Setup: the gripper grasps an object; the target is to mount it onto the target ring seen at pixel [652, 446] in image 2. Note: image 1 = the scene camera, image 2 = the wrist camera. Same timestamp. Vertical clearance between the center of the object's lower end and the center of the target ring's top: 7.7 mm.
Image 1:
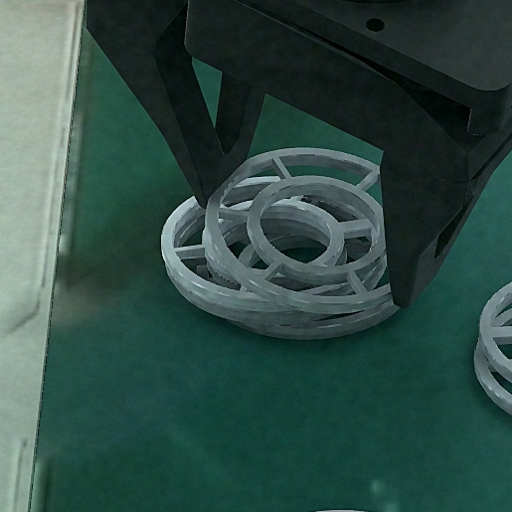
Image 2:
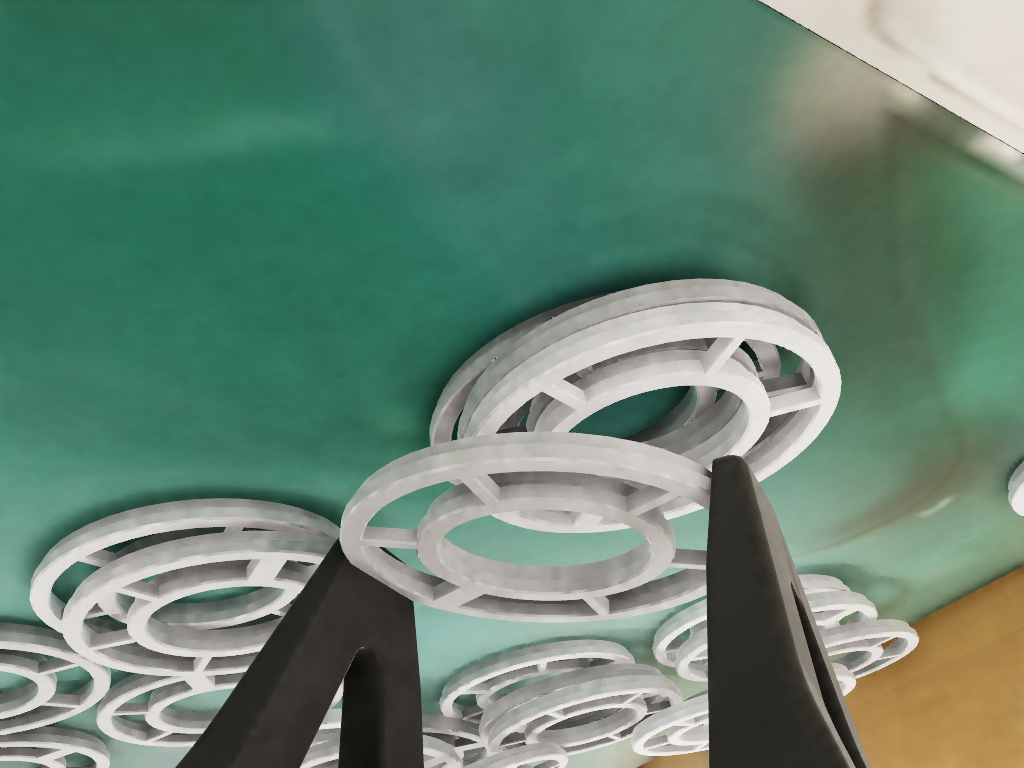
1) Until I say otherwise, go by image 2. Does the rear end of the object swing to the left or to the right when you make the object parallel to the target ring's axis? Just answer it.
right

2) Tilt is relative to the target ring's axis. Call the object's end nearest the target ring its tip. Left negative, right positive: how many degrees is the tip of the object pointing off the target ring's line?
13°

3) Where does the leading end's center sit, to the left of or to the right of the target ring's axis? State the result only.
left

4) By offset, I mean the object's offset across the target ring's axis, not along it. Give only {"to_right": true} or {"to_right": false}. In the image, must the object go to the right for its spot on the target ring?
{"to_right": true}
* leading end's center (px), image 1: (317, 237)
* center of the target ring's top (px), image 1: (272, 235)
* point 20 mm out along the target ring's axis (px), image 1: (271, 163)
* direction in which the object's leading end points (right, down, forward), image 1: [-0.11, 0.71, 0.69]
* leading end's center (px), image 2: (545, 524)
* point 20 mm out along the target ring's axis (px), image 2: (697, 582)
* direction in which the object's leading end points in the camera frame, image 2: [0.03, -0.84, 0.54]
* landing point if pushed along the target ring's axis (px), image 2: (532, 474)
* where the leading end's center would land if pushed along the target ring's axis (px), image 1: (317, 265)

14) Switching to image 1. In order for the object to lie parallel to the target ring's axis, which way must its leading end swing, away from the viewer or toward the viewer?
toward

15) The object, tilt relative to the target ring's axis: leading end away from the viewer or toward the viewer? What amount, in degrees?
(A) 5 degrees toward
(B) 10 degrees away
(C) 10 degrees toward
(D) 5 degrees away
B
